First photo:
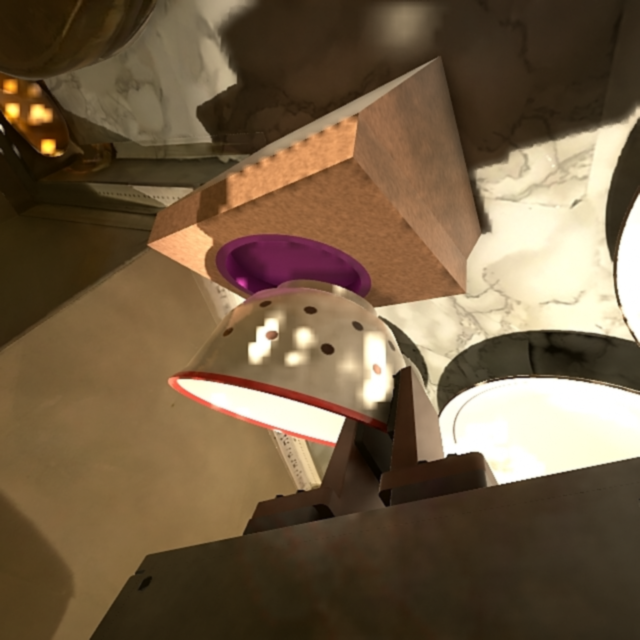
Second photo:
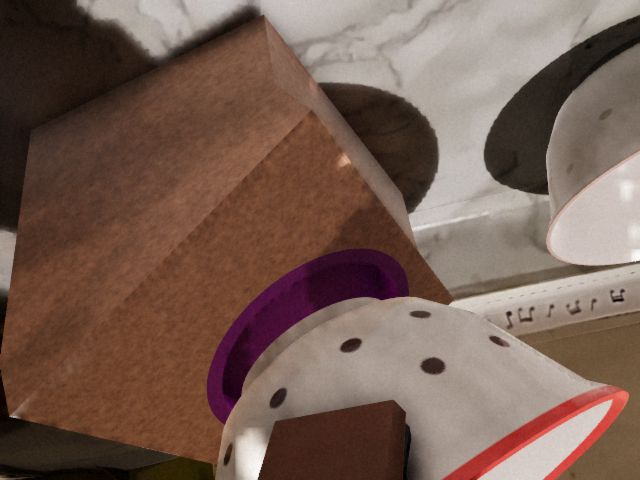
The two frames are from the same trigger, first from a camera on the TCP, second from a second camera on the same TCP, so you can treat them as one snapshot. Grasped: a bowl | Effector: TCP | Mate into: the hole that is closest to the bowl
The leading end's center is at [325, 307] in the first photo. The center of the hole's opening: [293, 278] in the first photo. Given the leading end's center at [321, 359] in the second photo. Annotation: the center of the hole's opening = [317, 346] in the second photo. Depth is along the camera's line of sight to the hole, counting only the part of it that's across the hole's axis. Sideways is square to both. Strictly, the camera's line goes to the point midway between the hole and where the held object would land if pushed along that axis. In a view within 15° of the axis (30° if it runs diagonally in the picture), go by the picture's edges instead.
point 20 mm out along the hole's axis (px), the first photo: [287, 310]
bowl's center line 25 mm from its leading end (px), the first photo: [312, 352]
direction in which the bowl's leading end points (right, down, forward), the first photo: [0.26, -0.89, 0.37]
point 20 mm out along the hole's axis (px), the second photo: [347, 385]
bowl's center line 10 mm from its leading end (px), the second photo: [337, 385]
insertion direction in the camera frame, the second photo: [-0.53, -0.53, 0.66]
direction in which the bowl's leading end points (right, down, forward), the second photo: [-0.50, -0.63, 0.59]
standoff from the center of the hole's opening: 20 mm
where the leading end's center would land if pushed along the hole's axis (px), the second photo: [289, 318]
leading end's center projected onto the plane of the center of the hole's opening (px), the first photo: [330, 272]
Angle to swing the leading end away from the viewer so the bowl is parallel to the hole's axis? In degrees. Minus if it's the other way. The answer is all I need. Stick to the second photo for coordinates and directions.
6
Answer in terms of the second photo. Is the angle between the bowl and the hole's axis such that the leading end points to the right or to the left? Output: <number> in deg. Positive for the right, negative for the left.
5
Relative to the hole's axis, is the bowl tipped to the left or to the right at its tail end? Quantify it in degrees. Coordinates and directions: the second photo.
5° left
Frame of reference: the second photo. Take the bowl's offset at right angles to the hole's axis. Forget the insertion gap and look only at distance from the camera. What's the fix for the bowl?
Move it away from the camera.
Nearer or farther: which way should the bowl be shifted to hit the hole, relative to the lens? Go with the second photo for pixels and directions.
Farther
